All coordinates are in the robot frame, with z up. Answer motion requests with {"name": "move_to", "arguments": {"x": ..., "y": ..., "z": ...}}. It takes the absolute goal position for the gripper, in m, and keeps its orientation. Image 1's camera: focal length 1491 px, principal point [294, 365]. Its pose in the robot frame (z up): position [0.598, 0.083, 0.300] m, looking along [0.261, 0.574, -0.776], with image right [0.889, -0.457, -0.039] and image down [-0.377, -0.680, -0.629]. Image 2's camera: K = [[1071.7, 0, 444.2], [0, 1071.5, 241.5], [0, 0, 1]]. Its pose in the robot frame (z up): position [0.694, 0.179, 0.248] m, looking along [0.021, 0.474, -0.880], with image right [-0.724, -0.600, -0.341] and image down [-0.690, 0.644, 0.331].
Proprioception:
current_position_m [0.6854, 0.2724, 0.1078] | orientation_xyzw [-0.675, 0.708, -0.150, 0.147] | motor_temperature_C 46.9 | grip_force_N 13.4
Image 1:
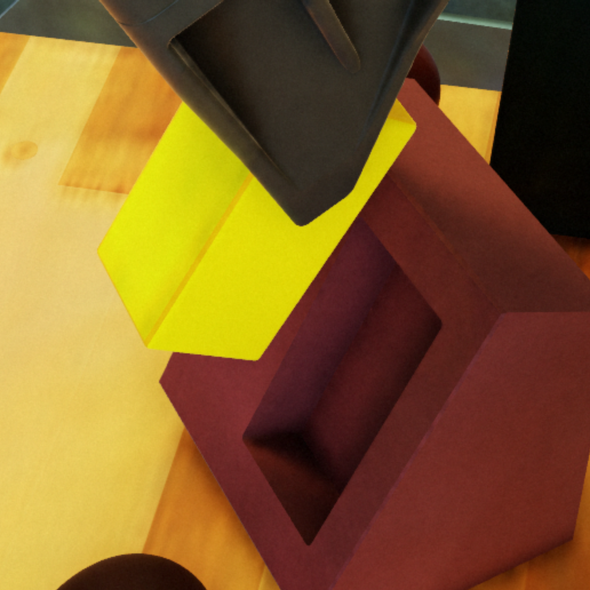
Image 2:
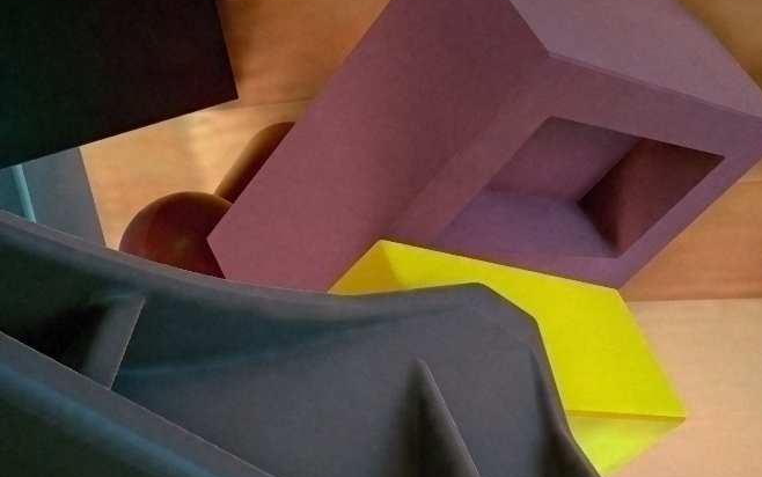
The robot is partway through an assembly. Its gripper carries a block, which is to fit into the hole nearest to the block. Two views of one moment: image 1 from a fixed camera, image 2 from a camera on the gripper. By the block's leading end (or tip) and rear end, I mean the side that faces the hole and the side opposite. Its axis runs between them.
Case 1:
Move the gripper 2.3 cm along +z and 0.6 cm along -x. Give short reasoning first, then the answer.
Now at [0.6854, 0.2724, 0.1078]
Move by [-0.0060, 0.0000, 0.0230]
x: 0.6854 - 0.0060 = 0.6794
y: 0.2724 + 0.0000 = 0.2724
z: 0.1078 + 0.0230 = 0.1308
Answer: {"name": "move_to", "arguments": {"x": 0.6794, "y": 0.2724, "z": 0.1308}}
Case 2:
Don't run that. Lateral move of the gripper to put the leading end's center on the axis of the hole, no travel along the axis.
{"name": "move_to", "arguments": {"x": 0.6694, "y": 0.2548, "z": 0.0785}}
